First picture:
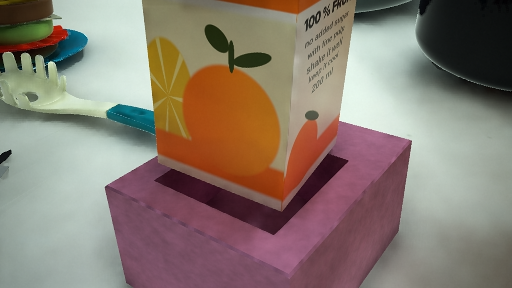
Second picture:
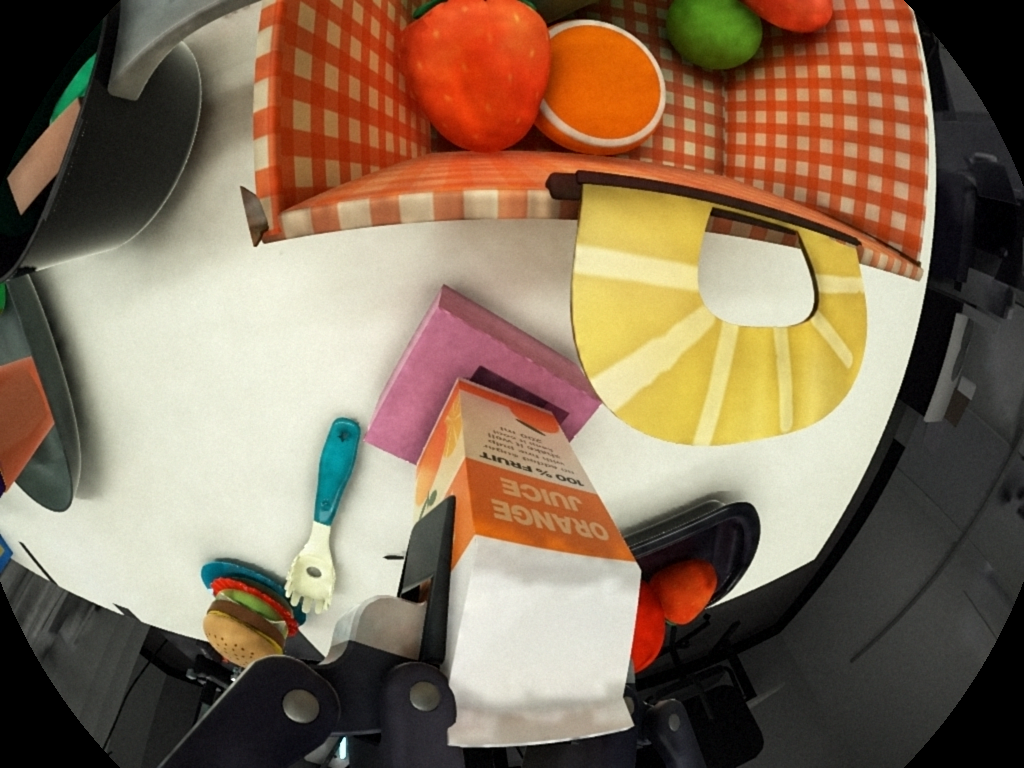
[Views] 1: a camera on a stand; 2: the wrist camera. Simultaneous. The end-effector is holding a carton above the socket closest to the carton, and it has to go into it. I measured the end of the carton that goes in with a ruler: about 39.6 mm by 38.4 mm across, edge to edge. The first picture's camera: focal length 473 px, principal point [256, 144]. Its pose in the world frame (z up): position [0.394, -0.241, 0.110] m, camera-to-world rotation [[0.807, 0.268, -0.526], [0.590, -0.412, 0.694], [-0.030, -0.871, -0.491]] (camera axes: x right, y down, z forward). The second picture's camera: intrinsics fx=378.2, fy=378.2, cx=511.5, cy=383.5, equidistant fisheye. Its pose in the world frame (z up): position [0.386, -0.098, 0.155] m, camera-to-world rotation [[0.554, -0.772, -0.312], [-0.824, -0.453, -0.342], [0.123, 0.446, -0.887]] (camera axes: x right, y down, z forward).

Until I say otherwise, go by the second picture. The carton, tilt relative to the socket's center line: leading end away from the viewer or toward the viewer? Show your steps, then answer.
Leading end at [483, 438]
50 mm back along its center line: [504, 534]
If it were straight, that would be at [494, 543]
The difference has a component of 7.4 px toward the viewer
At about 2.35 px/mm, that's 7.4 / 2.35 = 3.1 mm
Its tail end leans asin(3.1 / 50) = 4° that way, so its leading end points away from the viewer
Final answer: Away
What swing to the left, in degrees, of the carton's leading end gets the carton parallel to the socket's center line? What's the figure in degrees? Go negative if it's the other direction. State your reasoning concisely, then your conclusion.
Leading end at [483, 438]
50 mm back along its center line: [504, 534]
If it were straight, that would be at [494, 543]
The difference has a component of 10.6 px to the right
At about 3.77 px/mm, that's 10.6 / 3.77 = 2.8 mm
Its tail end leans asin(2.8 / 50) = 3° that way, so its leading end points to the left
Final answer: -3
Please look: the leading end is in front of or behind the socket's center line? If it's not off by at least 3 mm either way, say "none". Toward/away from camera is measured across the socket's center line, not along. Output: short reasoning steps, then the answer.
The second picture: leading end at [483, 438], socket at [495, 431]
The first picture: leading end at [251, 152], socket at [253, 170]
Let g be the gap along the axis, d the offset away from the second picture's camera, and s the offset to the right in the second picture
s ≈ -5.0 mm
In the second picture it looks 1.9 mm out along the axis: 0.56 g + 0.83 d + 0.03 s = 1.9
In the first picture it looks 5.2 mm out along the axis: 0.84 g - 0.01 d - 0.54 s = 5.2
Solving: g = 3.0 mm, d = 0.5 mm
Final answer: none
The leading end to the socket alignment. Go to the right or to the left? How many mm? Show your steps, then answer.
Leading end at [483, 438], socket at [495, 431]
Gap along the axis ≈ 3.0 mm
Pushed straight in, it lands at [482, 434]
Its miss has a component of 13.3 px to the left
Scale that way ≈ 2.64 px/mm
Offset = 13.3 / 2.64 = 5.0 mm
Final answer: 5.0 mm right
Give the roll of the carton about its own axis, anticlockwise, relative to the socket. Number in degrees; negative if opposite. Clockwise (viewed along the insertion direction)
+7
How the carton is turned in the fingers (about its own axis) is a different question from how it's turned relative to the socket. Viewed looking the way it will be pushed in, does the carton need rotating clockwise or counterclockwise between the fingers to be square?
clockwise
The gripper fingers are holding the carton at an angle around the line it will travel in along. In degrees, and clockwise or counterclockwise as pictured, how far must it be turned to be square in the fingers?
9 degrees, clockwise
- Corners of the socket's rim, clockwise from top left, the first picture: [151, 180], [240, 125], [351, 160], [273, 235]
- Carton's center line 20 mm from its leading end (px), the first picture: [253, 90]
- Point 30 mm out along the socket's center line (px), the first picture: [250, 71]
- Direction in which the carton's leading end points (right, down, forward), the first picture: [-0.03, 0.84, 0.54]
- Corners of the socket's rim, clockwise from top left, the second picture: [479, 363], [569, 413], [509, 486], [423, 448]
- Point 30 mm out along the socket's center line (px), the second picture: [504, 484]
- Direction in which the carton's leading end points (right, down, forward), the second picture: [-0.17, -0.38, 0.91]
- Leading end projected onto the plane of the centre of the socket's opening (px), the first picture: [251, 161]
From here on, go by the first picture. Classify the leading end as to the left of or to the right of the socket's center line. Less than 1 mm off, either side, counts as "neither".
neither
